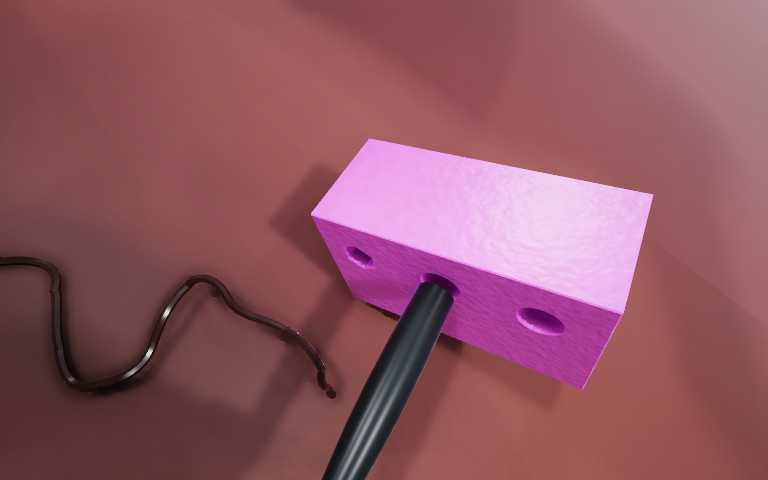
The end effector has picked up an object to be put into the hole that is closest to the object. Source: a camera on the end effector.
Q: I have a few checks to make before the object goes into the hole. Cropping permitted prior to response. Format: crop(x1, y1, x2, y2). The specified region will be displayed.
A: crop(270, 240, 510, 480)
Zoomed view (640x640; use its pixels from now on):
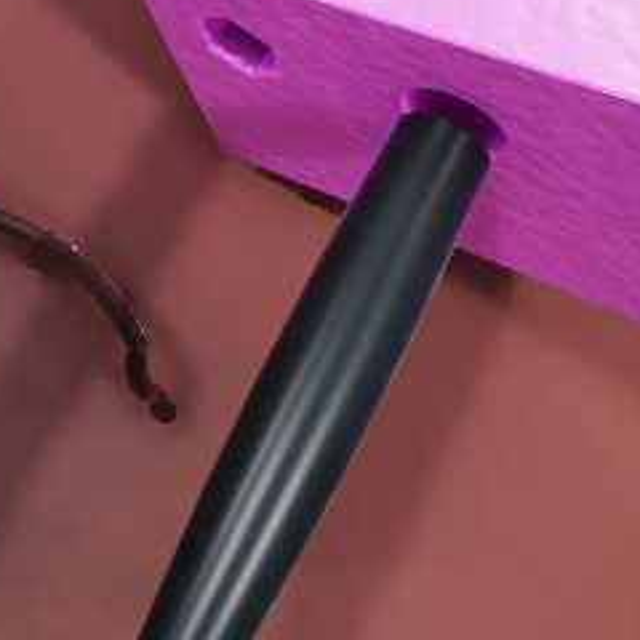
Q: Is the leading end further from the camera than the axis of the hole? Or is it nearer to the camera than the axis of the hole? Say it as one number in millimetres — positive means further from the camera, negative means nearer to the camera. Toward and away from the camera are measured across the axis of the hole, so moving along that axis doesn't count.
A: +1.9
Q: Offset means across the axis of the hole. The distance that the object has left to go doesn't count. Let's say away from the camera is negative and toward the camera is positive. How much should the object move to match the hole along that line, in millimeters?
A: +1.9 mm
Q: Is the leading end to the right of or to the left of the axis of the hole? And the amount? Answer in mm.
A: left, 0.2 mm
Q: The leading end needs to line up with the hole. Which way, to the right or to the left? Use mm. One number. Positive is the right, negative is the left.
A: +0.2
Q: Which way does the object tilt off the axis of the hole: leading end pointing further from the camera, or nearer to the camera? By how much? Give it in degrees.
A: nearer, 1°
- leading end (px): (444, 141)
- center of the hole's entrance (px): (453, 124)
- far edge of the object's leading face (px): (434, 159)
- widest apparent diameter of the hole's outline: 119 px
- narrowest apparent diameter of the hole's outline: 51 px
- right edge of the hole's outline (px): (506, 152)
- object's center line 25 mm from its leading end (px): (386, 257)
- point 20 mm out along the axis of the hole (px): (407, 214)
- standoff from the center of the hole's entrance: 3.1 mm
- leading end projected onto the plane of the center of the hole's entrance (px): (450, 127)
